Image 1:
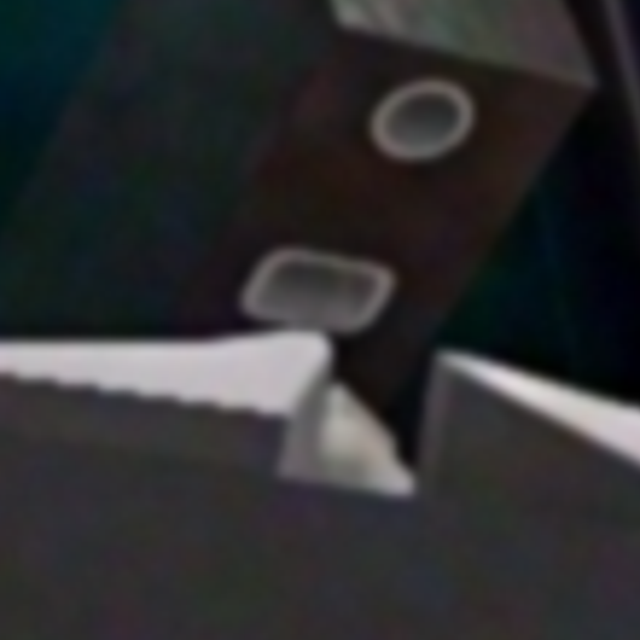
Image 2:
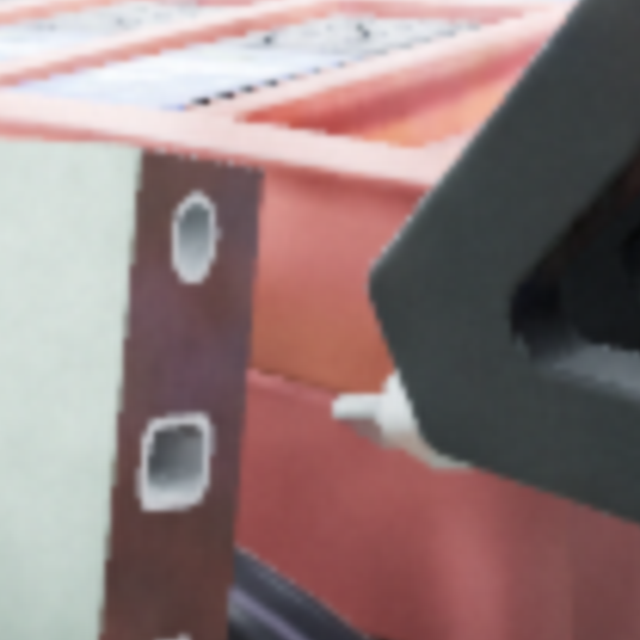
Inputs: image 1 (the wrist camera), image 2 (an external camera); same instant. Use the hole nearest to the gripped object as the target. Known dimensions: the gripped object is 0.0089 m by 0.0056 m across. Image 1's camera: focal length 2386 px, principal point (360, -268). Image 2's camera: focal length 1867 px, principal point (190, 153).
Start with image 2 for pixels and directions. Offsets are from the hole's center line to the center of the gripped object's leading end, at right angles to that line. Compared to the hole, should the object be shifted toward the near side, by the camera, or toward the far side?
Toward the far side, 4 mm.
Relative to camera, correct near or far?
Far
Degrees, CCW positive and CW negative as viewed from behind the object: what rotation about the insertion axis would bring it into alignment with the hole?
25°
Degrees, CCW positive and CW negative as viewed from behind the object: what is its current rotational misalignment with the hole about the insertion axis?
-25°
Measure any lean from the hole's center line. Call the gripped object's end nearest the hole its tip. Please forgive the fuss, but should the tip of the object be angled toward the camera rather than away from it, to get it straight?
Yes
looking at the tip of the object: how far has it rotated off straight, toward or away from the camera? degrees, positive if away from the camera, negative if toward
+20°
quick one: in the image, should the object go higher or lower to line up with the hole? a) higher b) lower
b
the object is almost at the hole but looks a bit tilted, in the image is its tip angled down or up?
its tip is angled down.
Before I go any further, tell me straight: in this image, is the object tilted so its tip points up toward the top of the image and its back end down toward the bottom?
No
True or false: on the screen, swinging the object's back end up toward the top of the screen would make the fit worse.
True
